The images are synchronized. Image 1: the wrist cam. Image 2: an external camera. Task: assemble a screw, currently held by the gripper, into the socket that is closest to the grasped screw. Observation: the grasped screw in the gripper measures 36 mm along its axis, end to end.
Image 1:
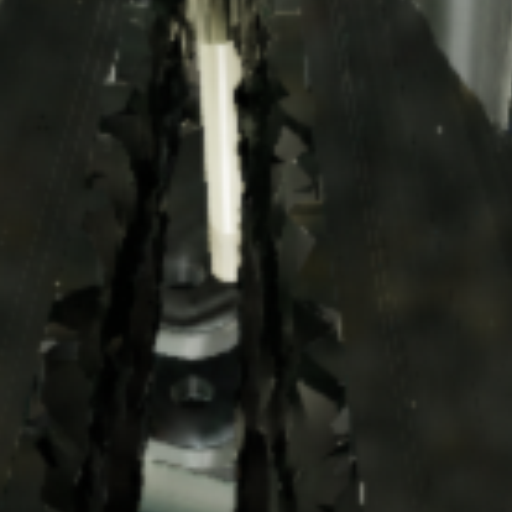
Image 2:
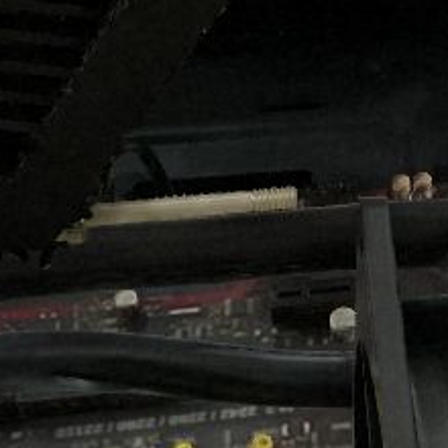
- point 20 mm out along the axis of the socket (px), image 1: x=170, y=128
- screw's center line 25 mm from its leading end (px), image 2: x=121, y=212
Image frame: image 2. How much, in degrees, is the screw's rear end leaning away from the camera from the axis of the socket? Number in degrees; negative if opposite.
0
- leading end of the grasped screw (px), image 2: x=297, y=197
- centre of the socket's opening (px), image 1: x=182, y=273
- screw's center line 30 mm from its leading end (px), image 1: x=218, y=15
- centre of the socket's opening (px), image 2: x=361, y=248
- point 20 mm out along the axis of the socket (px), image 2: x=224, y=261
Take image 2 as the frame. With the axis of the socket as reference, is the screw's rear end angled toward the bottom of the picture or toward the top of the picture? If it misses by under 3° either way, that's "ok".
ok
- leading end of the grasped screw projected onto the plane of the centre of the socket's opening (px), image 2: x=357, y=192
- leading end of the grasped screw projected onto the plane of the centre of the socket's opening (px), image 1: x=235, y=330
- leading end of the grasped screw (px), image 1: x=232, y=270
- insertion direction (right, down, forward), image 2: [0.98, -0.07, 0.20]
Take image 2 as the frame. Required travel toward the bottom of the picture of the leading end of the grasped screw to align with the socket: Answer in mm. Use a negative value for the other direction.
8.6
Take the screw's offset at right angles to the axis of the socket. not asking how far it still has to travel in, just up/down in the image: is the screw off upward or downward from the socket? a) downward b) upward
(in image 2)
b
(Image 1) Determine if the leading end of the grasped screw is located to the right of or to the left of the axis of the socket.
right
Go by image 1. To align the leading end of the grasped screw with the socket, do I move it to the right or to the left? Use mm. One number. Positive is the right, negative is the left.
-4.5
